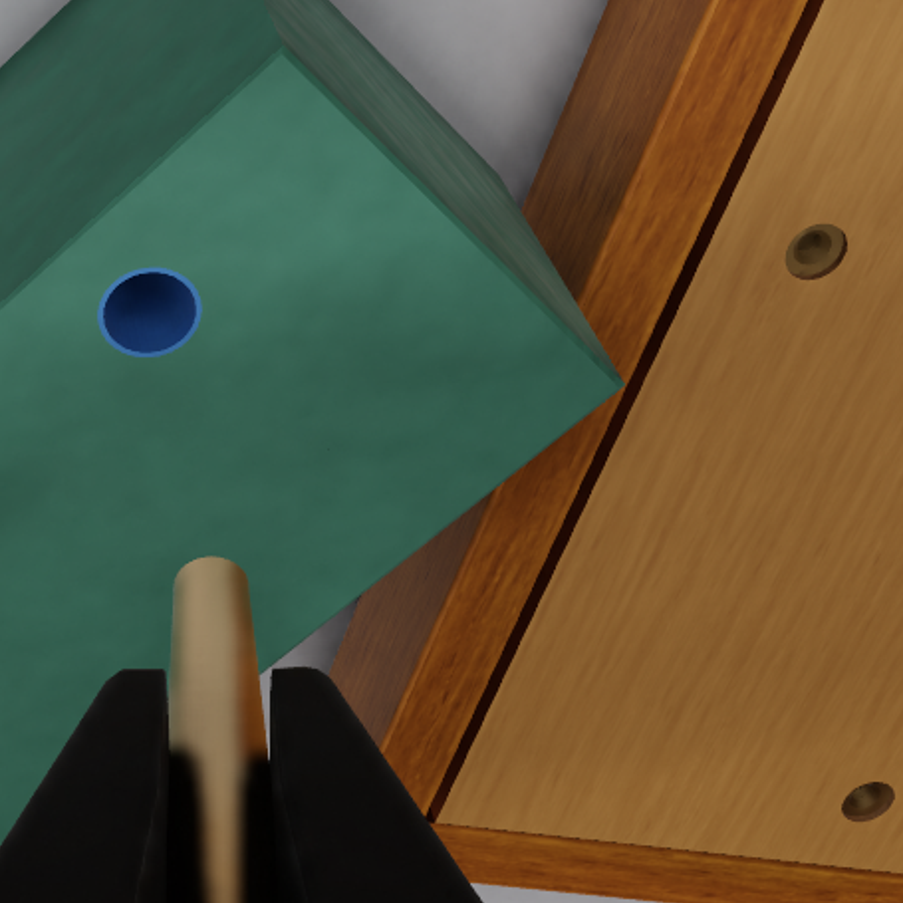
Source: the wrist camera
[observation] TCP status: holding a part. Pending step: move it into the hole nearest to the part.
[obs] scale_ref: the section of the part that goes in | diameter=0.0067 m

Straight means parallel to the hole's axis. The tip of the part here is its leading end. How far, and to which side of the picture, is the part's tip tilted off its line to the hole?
7° to the right
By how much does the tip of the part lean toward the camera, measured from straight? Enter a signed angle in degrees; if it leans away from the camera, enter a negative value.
-4°
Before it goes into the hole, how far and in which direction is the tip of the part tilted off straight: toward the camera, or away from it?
4° away from the camera
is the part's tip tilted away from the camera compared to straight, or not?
yes
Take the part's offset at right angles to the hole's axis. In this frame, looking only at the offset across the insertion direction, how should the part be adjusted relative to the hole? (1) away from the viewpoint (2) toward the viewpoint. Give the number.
2
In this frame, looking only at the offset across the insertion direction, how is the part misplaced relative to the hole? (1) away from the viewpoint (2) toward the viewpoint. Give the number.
1
